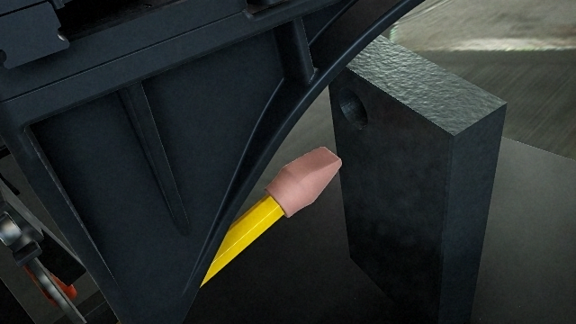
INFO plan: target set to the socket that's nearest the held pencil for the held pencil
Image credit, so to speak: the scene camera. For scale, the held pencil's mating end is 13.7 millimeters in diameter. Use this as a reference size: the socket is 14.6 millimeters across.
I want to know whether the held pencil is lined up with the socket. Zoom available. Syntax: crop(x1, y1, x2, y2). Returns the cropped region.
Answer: crop(160, 14, 470, 324)
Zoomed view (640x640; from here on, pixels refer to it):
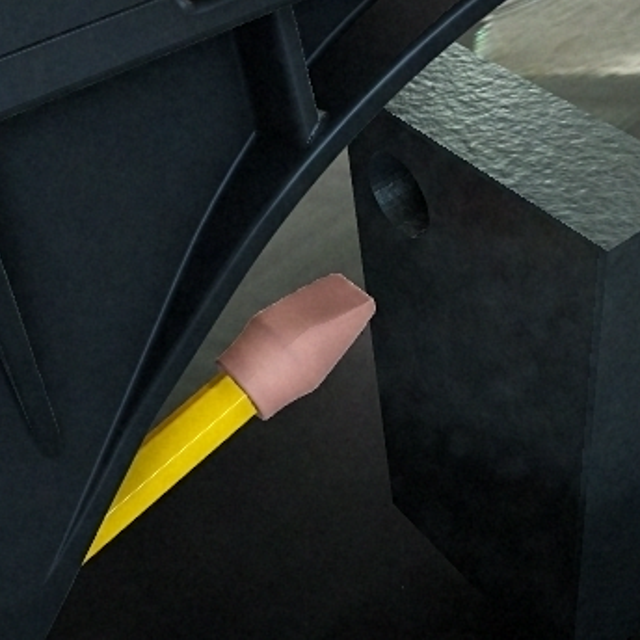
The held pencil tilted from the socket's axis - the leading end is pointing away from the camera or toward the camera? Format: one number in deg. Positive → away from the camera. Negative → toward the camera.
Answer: -7
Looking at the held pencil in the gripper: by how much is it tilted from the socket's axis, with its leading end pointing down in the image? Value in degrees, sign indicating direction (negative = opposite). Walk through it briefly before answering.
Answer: Leading end at (358, 288)
30 mm back along its center line: (202, 422)
If it were straight, that would be at (184, 390)
The difference has a component of 38.4 px down in the image
At about 7.16 px/mm, that's 38.4 / 7.16 = 5.4 mm
Its rear end leans asin(5.4 / 30) = 10° that way, so its leading end points up in the image
So: -10
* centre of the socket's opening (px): (398, 195)
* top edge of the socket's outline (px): (373, 153)
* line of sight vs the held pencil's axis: 75°
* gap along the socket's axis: 13.5 mm
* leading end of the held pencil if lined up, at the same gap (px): (325, 235)
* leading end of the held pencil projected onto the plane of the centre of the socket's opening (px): (429, 246)
